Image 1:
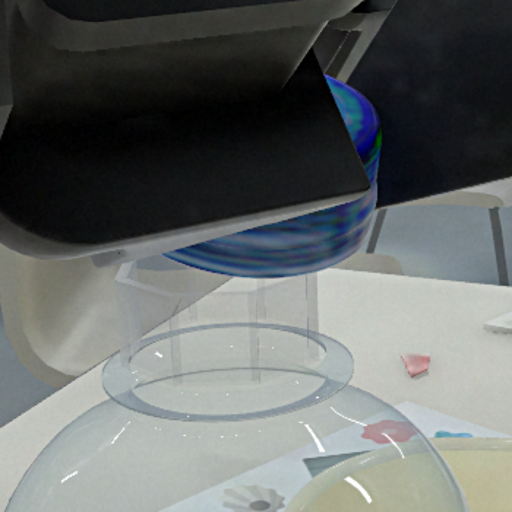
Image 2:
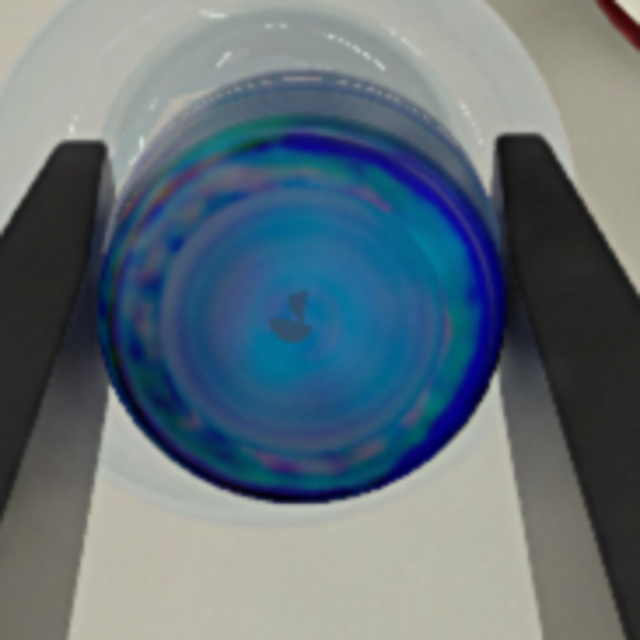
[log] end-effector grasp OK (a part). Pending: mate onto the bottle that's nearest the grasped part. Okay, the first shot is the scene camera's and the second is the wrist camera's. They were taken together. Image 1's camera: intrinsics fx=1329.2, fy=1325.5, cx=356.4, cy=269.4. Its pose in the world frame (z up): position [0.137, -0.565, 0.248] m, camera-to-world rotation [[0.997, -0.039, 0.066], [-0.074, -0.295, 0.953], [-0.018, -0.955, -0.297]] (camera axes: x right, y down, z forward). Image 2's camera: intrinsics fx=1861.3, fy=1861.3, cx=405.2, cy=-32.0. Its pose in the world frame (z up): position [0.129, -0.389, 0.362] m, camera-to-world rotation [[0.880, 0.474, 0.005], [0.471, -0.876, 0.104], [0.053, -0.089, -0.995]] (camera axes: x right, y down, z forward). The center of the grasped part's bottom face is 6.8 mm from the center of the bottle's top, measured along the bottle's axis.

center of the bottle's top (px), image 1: x=218, y=264
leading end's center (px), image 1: x=246, y=213
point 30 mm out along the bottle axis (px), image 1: x=206, y=34
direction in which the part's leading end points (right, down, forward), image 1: [-0.13, 0.85, 0.52]
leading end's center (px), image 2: x=304, y=252
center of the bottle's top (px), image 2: x=264, y=224
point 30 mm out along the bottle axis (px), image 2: x=255, y=244
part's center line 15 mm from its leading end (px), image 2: x=302, y=319
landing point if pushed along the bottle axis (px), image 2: x=304, y=247
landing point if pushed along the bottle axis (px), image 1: x=249, y=263
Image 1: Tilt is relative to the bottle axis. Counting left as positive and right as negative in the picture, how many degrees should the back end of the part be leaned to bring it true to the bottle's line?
7°
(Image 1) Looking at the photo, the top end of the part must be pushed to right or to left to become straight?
left
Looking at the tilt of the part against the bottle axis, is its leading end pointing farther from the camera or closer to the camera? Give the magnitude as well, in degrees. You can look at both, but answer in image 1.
farther, 15°
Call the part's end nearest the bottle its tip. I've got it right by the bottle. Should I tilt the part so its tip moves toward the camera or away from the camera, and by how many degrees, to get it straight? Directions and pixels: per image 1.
Tip toward the camera, 15°
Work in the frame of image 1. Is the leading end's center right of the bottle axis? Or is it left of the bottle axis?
right
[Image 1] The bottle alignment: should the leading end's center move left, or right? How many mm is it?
left, 4.0 mm
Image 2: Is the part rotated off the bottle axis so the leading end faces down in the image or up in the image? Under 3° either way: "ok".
up
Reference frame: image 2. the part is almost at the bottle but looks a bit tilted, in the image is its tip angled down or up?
its tip is angled up.
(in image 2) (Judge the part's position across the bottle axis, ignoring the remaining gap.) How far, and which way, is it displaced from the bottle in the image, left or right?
3.5 mm right
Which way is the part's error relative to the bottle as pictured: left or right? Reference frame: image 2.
Right
